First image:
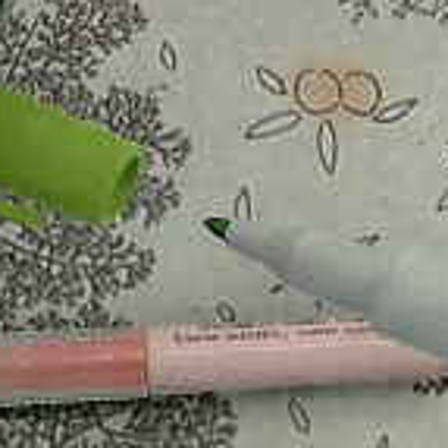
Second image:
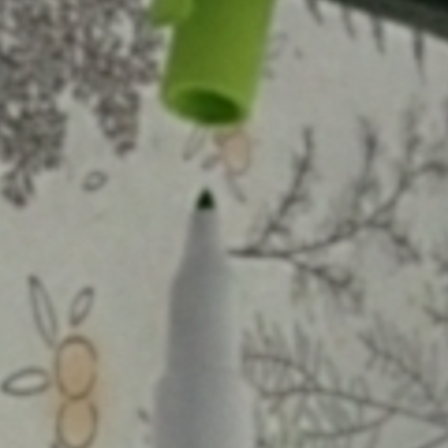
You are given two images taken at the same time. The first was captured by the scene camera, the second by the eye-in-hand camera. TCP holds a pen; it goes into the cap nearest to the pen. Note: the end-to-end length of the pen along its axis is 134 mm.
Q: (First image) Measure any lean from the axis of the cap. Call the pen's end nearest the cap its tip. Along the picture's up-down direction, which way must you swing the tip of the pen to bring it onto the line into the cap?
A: Upward
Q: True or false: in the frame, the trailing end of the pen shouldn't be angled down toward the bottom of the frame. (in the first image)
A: False
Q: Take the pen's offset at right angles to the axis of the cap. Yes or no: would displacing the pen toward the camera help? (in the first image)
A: No
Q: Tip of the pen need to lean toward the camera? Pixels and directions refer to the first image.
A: Yes
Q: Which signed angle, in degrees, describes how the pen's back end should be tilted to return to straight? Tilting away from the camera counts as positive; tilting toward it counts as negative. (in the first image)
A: +13°
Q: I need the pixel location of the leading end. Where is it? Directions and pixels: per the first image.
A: [204, 221]
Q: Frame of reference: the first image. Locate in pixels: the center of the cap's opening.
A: [122, 188]
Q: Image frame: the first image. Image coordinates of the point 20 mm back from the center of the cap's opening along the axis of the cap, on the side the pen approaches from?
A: [274, 253]
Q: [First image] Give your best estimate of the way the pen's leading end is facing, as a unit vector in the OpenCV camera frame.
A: [-0.92, -0.33, 0.20]
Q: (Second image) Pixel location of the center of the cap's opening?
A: [205, 105]
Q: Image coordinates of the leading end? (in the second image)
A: [206, 188]
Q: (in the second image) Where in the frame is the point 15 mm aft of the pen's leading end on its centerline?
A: [204, 312]
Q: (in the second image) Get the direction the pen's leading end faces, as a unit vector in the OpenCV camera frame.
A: [0.04, -0.71, 0.70]
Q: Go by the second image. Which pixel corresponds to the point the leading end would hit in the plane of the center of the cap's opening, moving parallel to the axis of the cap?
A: [224, 98]
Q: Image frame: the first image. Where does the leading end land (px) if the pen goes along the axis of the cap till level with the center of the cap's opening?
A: [116, 183]
